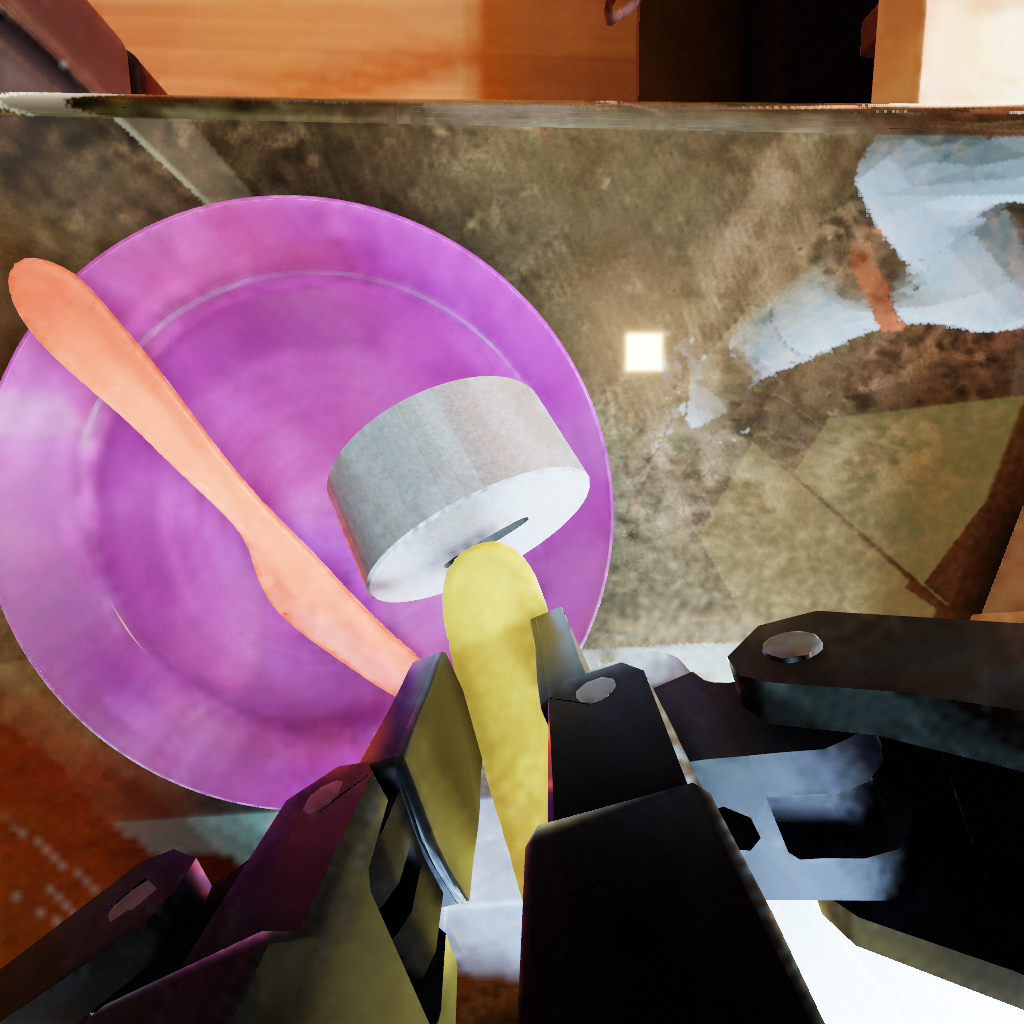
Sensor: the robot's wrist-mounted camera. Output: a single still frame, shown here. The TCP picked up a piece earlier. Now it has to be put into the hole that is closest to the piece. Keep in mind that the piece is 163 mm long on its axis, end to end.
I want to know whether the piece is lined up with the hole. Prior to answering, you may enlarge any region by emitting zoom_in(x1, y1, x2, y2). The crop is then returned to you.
zoom_in(320, 410, 750, 840)
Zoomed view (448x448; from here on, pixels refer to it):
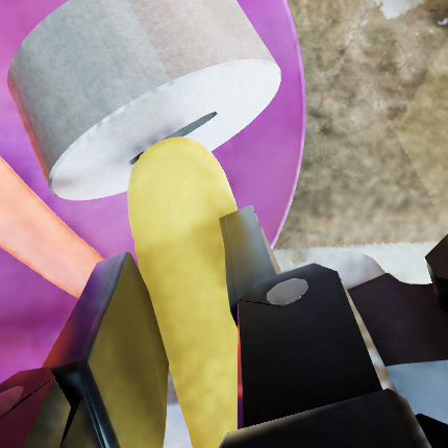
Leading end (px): (162, 140)
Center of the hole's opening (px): (172, 138)
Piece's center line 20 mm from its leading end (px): (188, 231)
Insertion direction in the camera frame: [-0.46, -0.83, 0.33]
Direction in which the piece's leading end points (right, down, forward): [-0.29, -0.89, 0.36]
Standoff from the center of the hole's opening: 1.3 mm
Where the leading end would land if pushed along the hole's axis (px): (159, 135)
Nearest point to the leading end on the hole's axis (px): (175, 143)
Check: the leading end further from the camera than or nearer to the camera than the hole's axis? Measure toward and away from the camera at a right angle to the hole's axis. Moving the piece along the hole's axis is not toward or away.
Nearer
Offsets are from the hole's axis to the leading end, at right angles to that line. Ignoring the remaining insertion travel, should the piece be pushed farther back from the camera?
Yes.
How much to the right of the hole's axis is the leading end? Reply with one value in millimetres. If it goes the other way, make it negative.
-2.2
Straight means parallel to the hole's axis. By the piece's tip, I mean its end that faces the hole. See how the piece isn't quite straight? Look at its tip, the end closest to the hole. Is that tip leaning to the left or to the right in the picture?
Right
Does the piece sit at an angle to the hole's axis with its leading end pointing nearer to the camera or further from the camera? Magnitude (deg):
1° further
